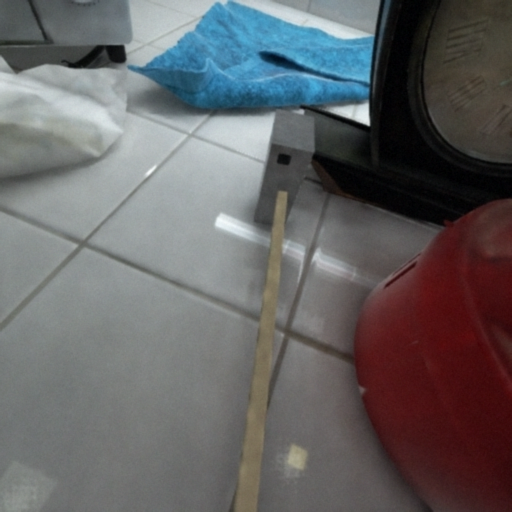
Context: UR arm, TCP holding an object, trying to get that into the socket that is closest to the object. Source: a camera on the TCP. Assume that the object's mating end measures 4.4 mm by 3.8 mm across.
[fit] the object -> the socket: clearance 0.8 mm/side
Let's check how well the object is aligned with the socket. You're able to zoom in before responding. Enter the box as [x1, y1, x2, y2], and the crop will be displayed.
[220, 120, 370, 270]
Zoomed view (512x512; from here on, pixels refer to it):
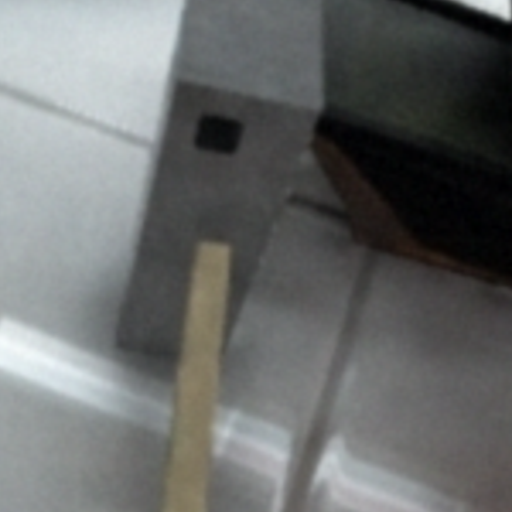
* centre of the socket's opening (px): [218, 134]
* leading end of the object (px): [212, 255]
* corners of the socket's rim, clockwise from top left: [201, 112], [246, 122], [235, 156], [192, 147]
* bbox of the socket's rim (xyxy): [192, 112, 246, 156]
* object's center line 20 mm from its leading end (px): [198, 374]
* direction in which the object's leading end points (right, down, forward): [0.14, -0.81, 0.57]
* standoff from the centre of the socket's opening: 17.9 mm
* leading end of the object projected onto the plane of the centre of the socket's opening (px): [220, 164]
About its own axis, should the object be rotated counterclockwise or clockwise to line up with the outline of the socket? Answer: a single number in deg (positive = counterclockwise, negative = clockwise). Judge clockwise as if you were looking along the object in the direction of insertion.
-7
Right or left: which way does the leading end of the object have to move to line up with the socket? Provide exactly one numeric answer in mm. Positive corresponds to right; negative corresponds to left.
-0.6
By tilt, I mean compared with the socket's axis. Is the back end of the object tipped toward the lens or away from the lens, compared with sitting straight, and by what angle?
Toward the lens, 2°
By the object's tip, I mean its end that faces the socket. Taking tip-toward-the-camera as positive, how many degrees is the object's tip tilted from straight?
-2 degrees
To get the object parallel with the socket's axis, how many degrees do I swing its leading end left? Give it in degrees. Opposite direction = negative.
1
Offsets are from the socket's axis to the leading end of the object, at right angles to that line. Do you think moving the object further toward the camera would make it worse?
No
